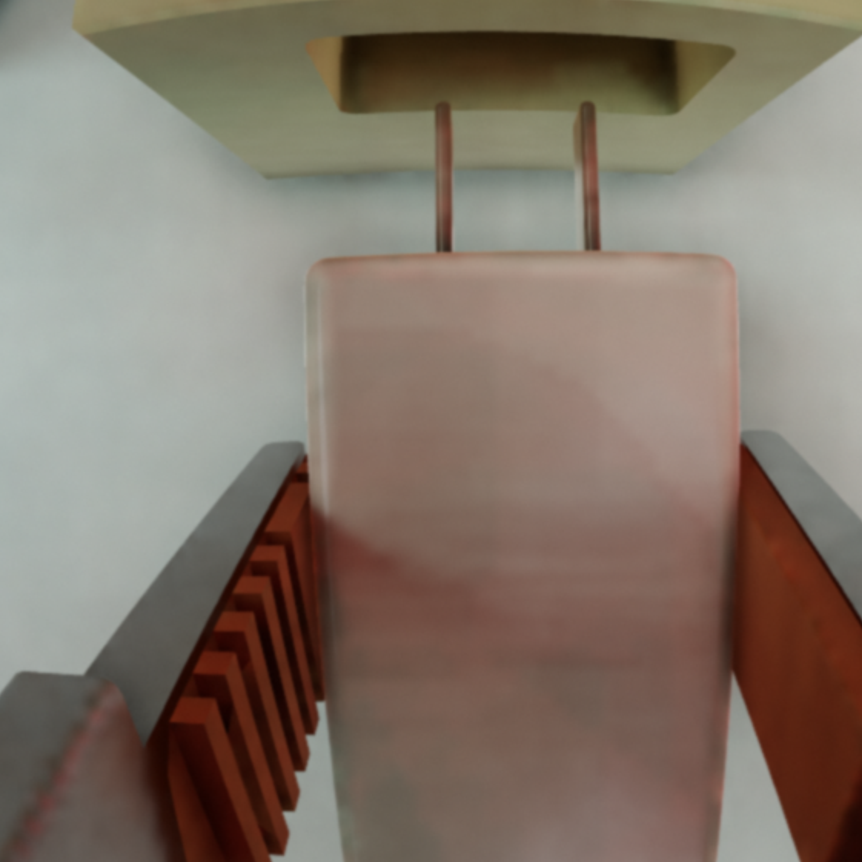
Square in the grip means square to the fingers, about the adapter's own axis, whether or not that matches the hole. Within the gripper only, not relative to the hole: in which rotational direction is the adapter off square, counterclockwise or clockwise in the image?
Clockwise

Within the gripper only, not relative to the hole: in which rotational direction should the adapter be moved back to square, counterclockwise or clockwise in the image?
Counterclockwise

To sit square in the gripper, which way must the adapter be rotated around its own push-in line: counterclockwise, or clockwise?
It must be rotated counterclockwise, by 2 degrees.

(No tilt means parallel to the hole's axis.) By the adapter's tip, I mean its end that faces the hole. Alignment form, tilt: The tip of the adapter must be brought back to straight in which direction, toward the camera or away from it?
The tip must be brought back 4° toward the camera.

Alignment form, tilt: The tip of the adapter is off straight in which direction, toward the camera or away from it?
The tip is off straight by 4° away from the camera.
